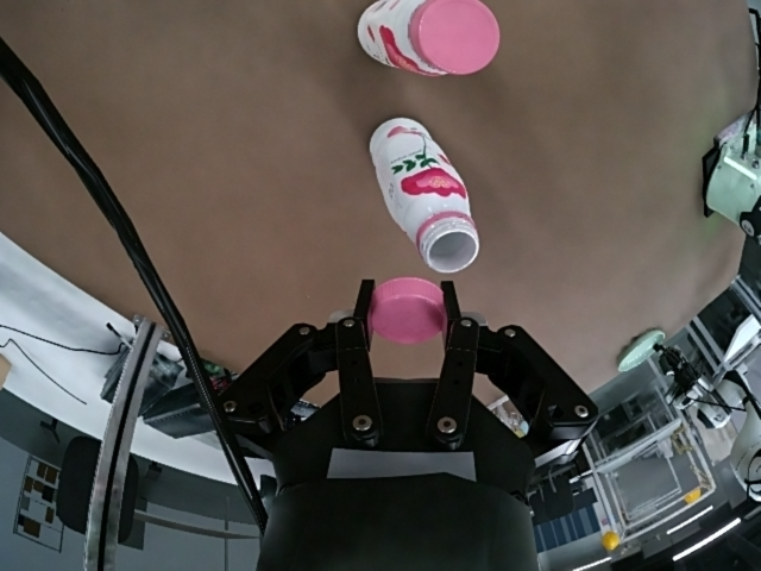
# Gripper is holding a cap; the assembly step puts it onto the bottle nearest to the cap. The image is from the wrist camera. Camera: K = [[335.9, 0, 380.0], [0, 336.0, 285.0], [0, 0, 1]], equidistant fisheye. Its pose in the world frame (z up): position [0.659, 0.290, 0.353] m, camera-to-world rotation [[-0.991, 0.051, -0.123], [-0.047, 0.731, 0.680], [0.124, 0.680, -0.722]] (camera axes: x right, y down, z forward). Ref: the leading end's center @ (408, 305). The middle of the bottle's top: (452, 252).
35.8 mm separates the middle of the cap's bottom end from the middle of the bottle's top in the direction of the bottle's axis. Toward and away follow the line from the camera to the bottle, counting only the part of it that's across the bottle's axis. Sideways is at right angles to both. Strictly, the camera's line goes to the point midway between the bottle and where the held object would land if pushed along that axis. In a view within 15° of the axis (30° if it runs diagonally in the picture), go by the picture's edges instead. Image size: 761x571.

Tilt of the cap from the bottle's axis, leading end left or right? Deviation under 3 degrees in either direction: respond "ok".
Right
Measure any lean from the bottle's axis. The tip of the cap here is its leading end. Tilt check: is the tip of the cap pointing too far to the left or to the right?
right
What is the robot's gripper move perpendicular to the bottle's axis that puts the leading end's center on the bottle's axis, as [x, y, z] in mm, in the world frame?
[-34.5, -6.7, 0.0]
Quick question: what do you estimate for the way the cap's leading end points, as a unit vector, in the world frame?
[-0.18, -0.03, -0.98]
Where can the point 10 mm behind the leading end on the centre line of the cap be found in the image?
(407, 319)
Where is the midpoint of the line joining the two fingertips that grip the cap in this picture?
(408, 293)
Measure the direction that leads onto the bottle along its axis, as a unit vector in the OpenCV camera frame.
[-0.12, -0.68, 0.72]
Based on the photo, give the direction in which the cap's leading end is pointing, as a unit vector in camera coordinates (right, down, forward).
[0.06, -0.70, 0.71]
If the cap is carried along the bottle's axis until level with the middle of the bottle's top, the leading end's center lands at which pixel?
(397, 262)
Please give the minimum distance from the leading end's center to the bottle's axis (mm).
35.2
